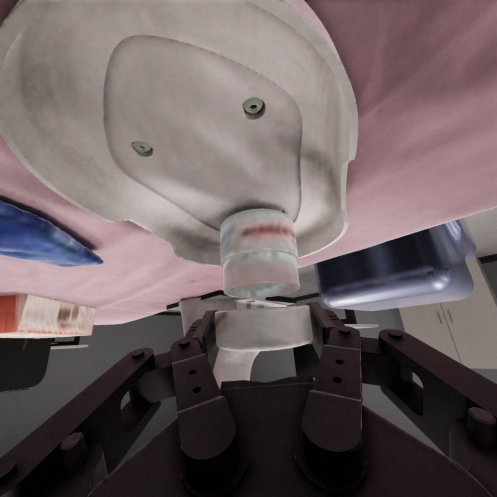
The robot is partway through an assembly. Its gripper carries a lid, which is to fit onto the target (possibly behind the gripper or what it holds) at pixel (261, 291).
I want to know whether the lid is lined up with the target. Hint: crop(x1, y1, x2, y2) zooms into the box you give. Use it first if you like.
crop(180, 240, 330, 390)
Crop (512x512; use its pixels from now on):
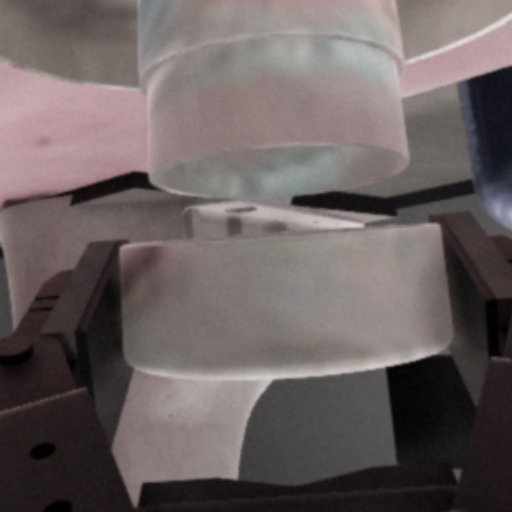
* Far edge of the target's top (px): [280, 197]
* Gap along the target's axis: 0.96 cm
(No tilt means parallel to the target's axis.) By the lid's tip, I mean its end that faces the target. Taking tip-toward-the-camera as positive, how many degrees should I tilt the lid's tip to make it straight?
-8 degrees
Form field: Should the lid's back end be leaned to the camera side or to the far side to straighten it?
The back end should be leaned 8° to the camera side.
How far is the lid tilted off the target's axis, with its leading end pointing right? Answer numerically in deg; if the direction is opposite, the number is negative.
0
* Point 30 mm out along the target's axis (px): [293, 359]
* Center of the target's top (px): [278, 175]
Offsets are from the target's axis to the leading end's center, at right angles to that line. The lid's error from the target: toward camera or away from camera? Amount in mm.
Away from camera, 4.2 mm.
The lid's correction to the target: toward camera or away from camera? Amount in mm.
Toward camera, 4.2 mm.
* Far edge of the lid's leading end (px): [278, 232]
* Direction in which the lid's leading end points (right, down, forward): [-0.07, -0.97, 0.23]
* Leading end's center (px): [278, 234]
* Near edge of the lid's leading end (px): [278, 237]
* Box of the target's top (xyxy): [151, 144, 409, 198]
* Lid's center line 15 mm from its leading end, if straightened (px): [285, 324]
